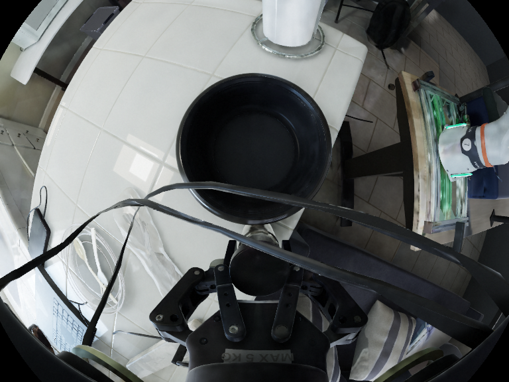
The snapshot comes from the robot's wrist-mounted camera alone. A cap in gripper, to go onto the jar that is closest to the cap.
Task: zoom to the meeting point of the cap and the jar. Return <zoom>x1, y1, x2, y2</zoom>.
<zoom>210, 210, 310, 310</zoom>
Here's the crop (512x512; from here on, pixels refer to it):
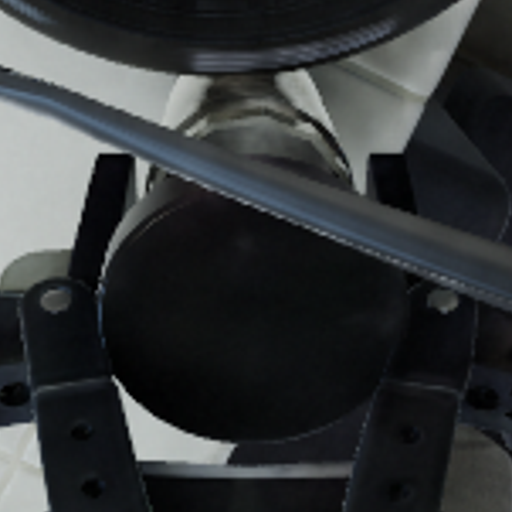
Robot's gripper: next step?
Tilt the cap's rear end 8° nearer to the camera, pivoting on its leading end. Then slide it straight on.
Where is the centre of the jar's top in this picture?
(250, 218)
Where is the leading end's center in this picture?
(251, 288)
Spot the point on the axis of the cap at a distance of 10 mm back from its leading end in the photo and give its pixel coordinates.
(253, 323)
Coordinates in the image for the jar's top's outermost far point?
(255, 315)
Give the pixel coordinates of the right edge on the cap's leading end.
(399, 279)
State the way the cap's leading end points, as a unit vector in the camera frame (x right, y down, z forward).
[0.00, -0.14, 0.99]
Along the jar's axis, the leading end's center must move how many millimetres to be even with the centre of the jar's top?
33.3 mm
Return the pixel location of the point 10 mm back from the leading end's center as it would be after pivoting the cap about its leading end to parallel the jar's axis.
(252, 315)
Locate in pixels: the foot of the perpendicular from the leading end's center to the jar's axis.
(254, 288)
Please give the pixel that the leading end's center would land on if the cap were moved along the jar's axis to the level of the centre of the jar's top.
(248, 219)
